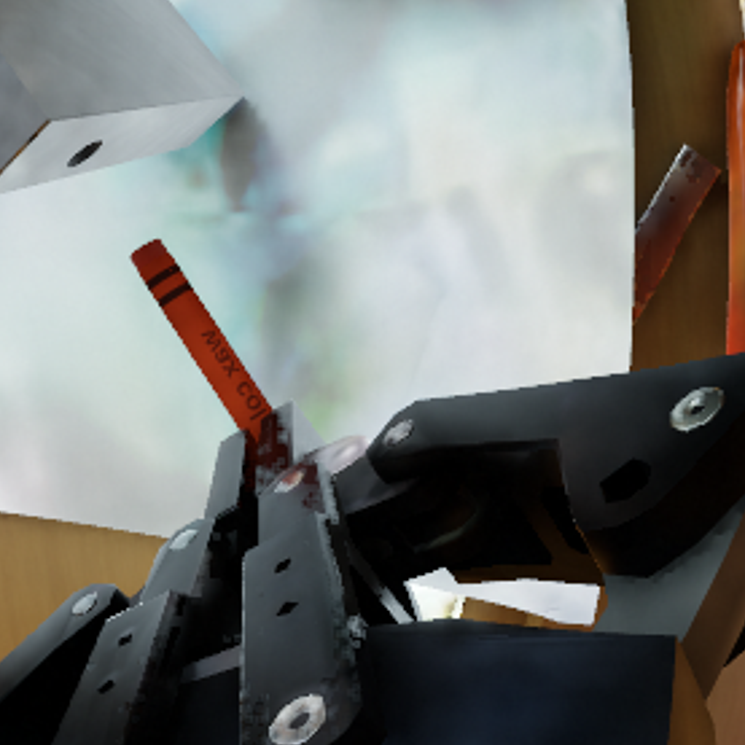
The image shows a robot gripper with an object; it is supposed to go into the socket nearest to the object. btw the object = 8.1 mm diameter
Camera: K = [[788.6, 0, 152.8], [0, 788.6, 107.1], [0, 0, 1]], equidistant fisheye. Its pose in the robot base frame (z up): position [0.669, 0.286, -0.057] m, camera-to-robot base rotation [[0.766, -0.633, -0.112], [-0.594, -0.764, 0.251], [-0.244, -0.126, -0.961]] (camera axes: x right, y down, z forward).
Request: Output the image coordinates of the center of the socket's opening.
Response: (84, 154)

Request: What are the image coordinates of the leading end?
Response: (144, 247)

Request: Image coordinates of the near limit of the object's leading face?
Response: (142, 244)

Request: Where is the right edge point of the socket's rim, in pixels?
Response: (102, 141)

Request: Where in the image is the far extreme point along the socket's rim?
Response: (87, 158)

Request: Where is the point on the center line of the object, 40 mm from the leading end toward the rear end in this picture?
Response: (247, 406)

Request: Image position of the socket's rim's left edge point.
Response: (67, 167)

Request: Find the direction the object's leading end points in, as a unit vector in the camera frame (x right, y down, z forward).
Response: [-0.53, -0.79, 0.31]

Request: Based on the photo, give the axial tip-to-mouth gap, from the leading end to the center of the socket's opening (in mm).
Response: 25.0 mm

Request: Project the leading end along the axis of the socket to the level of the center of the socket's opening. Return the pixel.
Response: (76, 155)

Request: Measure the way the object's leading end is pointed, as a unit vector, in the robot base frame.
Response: [0.06, 1.00, -0.07]

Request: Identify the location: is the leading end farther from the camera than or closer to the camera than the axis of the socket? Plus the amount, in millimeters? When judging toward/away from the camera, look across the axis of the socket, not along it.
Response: Unclear from this view: probably between 6.0 mm closer and 4.0 mm farther. I'd look again from closer, or from another side.

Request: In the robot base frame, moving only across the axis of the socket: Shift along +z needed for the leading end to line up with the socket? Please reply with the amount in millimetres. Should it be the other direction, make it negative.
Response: -3.8

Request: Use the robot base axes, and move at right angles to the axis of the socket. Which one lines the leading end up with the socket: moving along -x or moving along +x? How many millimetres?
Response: +x, 0.8 mm

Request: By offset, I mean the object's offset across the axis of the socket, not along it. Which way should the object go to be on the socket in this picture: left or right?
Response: right

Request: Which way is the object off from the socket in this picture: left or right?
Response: left

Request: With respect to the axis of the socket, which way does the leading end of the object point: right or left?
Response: Right
